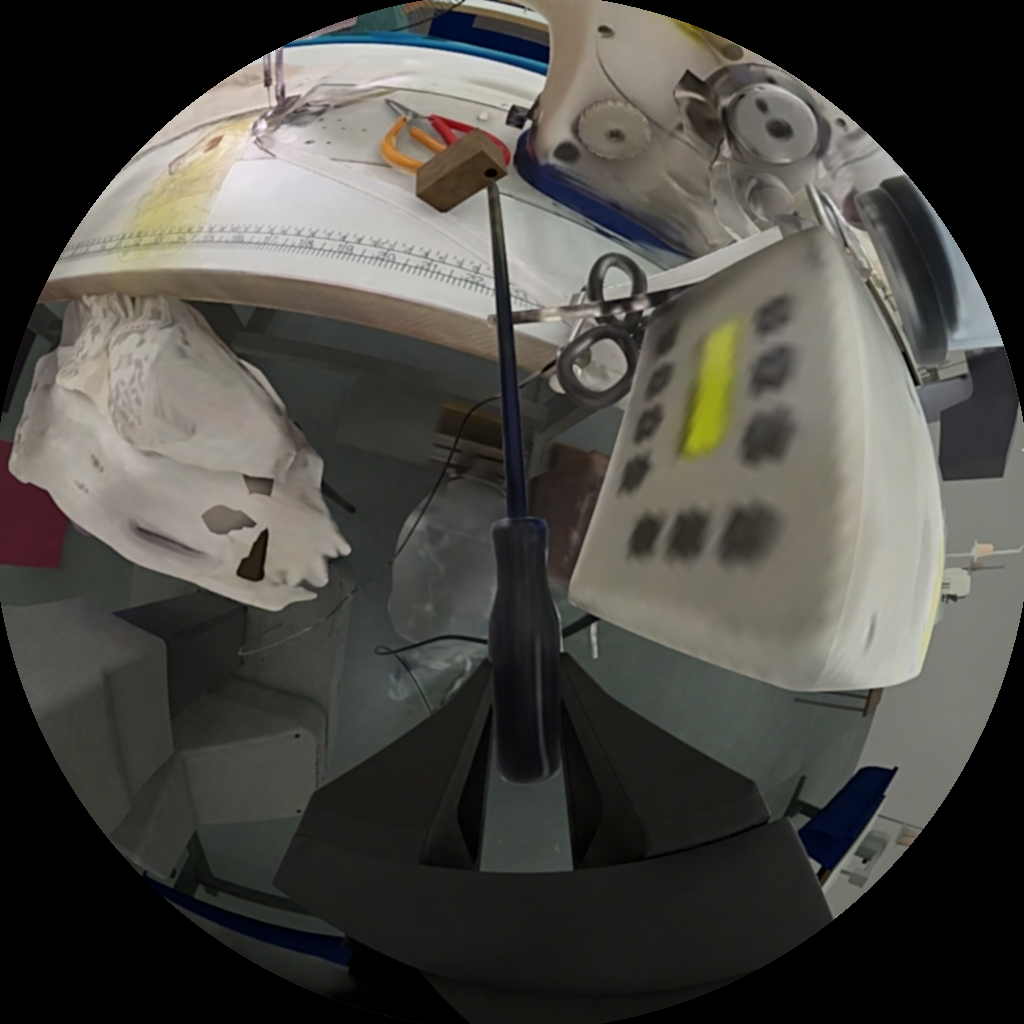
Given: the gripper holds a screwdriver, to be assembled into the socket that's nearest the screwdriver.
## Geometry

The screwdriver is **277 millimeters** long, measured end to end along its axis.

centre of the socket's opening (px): (491, 173)
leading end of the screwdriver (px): (492, 180)
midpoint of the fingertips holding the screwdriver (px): (525, 670)
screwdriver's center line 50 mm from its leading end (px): (495, 225)
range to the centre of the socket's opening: 23.1 cm
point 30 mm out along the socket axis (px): (496, 201)
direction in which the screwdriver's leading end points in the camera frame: [-0.06, -0.99, 0.15]
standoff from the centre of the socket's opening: 2.8 mm
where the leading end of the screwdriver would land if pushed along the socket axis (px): (491, 177)

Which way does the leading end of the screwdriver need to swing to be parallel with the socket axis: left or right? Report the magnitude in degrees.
left, 3°

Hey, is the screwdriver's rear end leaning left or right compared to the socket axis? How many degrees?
left, 3°

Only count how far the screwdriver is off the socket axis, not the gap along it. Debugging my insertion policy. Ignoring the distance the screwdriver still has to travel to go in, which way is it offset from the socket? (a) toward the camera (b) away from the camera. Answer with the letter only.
b

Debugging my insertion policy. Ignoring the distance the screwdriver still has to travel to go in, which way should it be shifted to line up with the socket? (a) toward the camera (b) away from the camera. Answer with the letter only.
a

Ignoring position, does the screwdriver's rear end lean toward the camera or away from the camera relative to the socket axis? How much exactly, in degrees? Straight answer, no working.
toward, 6°

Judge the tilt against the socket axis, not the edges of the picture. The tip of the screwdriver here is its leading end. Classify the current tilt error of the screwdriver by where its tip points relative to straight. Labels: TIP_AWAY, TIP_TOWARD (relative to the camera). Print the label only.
TIP_AWAY
